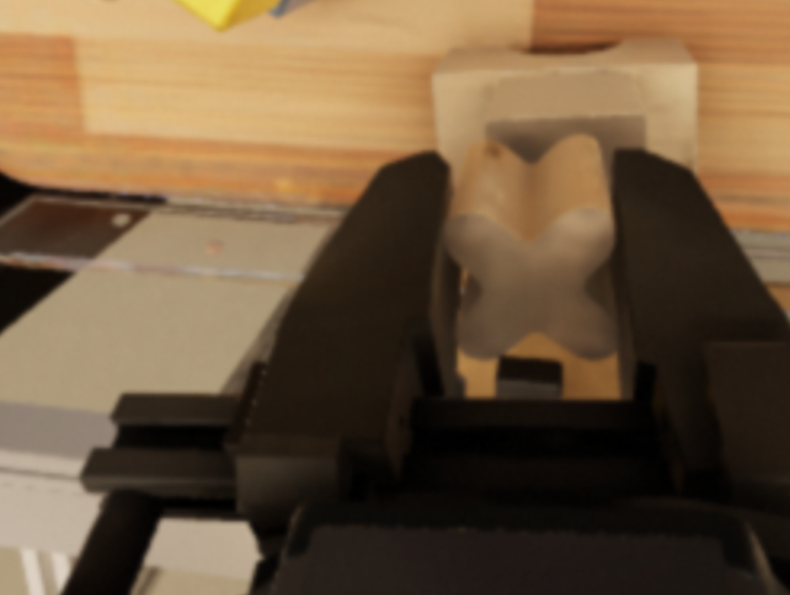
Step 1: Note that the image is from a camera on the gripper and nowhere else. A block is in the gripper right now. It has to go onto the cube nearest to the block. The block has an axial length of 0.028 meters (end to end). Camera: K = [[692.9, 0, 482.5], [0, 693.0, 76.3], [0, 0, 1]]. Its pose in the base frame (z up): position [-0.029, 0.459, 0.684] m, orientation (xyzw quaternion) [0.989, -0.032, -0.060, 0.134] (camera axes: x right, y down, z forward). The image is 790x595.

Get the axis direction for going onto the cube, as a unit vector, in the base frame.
[0.00, 0.00, -1.00]
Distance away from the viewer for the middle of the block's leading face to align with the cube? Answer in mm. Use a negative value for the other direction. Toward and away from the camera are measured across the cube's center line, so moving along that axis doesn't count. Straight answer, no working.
1.7
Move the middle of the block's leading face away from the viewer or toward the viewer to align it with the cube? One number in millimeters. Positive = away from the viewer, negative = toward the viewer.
1.7
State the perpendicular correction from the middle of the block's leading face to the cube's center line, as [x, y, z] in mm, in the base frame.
[5.7, -2.2, 0.0]
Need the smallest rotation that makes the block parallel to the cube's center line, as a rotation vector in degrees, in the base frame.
[0, -1, 0]
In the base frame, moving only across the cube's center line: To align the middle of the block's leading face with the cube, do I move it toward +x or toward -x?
+x
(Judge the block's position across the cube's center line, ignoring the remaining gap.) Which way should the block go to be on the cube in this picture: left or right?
right
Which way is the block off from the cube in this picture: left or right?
left
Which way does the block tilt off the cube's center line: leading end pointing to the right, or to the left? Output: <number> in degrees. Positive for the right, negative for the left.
-1
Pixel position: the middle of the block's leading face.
[535, 200]
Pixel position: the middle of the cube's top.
[567, 188]
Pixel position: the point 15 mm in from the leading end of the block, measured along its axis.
[533, 242]
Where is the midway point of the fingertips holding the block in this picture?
[533, 197]
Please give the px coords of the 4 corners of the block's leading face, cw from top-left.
[462, 140], [599, 133], [605, 259], [475, 263]
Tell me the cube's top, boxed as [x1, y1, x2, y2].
[483, 112, 649, 257]
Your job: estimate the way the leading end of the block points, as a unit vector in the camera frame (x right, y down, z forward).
[0.09, -0.27, 0.96]
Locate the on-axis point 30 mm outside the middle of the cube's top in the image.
[569, 272]
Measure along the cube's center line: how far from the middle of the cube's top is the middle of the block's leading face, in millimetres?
9.7 mm
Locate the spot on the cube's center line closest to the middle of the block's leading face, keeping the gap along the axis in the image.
[567, 211]
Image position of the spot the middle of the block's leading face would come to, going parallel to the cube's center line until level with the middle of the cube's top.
[536, 178]
